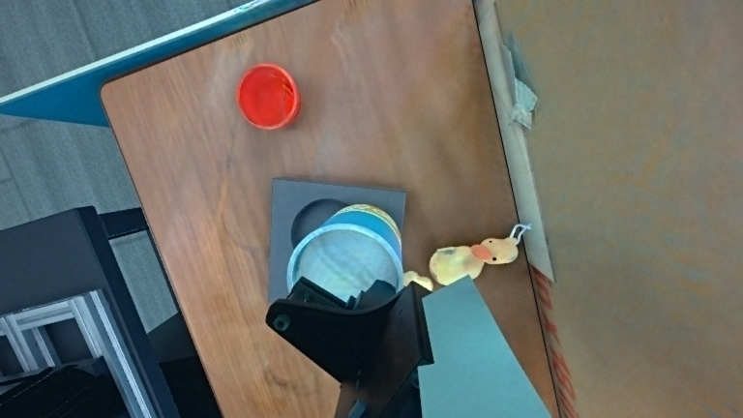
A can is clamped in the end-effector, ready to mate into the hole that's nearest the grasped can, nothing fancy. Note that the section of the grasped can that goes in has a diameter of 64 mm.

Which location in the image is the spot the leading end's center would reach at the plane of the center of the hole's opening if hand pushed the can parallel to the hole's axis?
(361, 242)
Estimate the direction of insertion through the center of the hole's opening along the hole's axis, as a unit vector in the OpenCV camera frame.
[0.09, -0.16, 0.98]
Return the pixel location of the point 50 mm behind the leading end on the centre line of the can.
(352, 264)
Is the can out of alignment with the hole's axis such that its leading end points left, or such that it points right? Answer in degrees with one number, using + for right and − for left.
0
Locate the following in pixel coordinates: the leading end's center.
(361, 243)
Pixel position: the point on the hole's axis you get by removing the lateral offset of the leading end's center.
(328, 237)
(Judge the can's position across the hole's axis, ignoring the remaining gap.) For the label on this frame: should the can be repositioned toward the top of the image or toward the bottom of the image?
Top
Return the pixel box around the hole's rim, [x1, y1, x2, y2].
[290, 198, 367, 274]
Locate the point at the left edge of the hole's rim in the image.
(290, 236)
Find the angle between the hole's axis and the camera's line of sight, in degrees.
20°
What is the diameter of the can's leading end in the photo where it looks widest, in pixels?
78 px
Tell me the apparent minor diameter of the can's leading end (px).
75 px
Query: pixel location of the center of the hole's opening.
(329, 237)
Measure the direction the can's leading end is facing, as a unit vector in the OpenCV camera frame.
[0.09, -0.16, 0.98]
